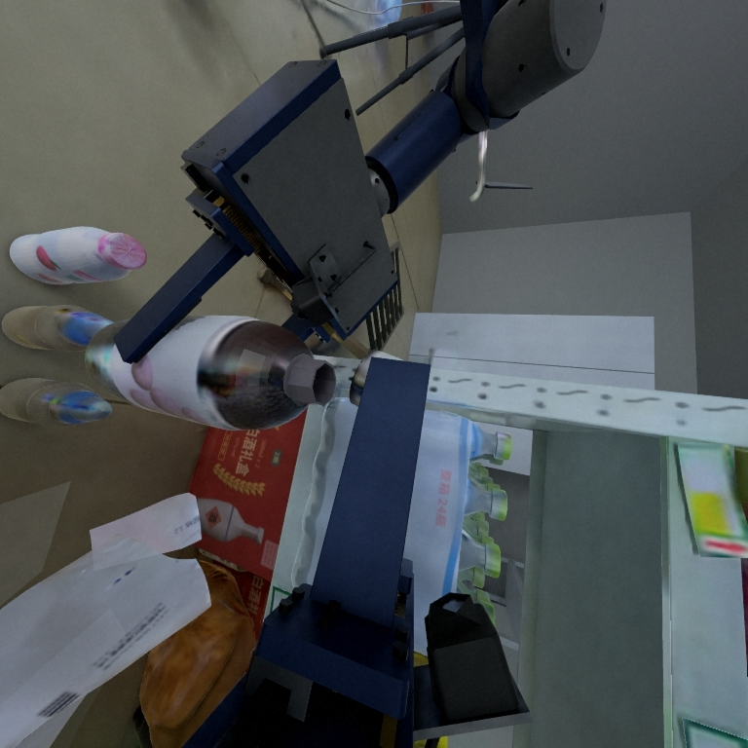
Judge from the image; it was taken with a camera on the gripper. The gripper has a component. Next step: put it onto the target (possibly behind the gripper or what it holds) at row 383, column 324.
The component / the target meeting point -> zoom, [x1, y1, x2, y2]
[270, 330, 380, 440]
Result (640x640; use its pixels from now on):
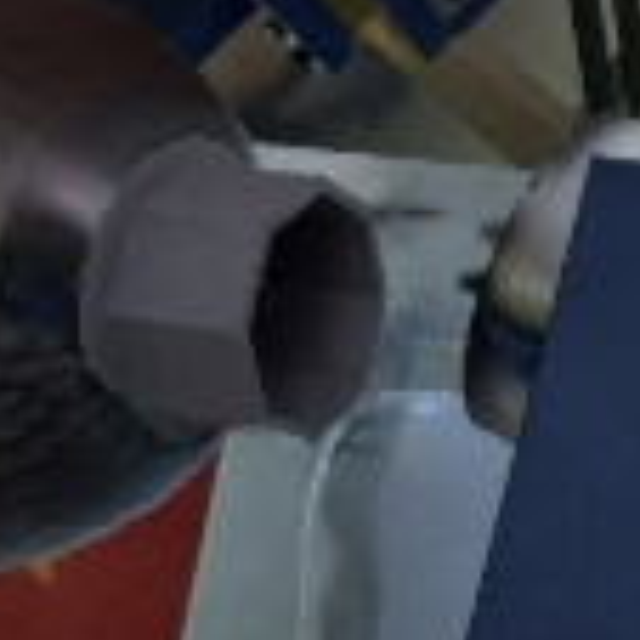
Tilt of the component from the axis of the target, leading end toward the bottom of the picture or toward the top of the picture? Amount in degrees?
Up, 16°
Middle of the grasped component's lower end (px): [557, 274]
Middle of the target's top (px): [320, 311]
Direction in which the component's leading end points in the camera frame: [-0.87, -0.37, 0.33]
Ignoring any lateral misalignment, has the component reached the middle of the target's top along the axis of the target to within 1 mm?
No
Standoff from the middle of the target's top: 24.1 mm
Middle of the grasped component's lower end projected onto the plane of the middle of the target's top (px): [332, 247]
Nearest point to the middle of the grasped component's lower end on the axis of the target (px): [546, 341]
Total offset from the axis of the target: 6.3 mm
